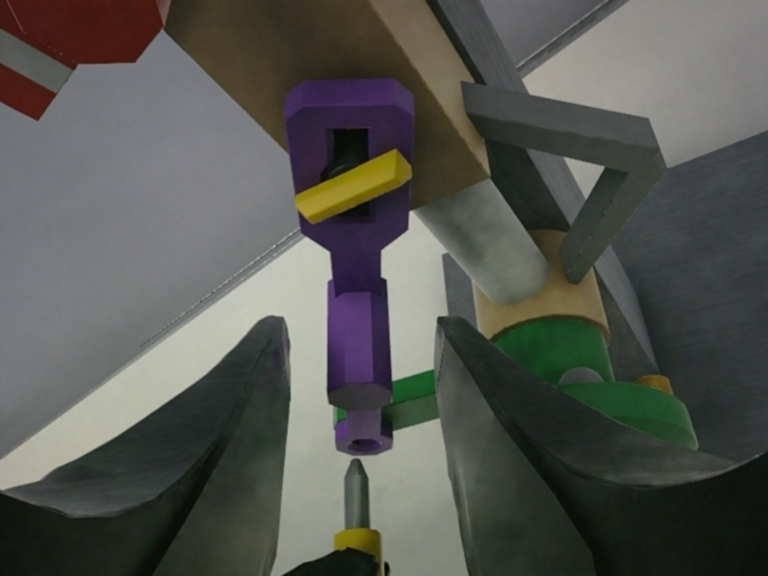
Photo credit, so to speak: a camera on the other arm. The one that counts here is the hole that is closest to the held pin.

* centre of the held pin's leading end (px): (355, 459)
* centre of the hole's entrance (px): (364, 445)
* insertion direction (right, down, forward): [-0.05, -0.82, 0.57]
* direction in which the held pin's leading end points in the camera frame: [-0.05, -0.83, 0.55]
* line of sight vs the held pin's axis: 70°
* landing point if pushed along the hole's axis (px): (355, 442)

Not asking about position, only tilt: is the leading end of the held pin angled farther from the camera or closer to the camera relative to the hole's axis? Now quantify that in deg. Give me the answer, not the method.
1° closer

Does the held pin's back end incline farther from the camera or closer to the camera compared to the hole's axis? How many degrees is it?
1° farther

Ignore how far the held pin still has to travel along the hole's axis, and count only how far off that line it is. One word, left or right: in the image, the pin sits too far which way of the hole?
left
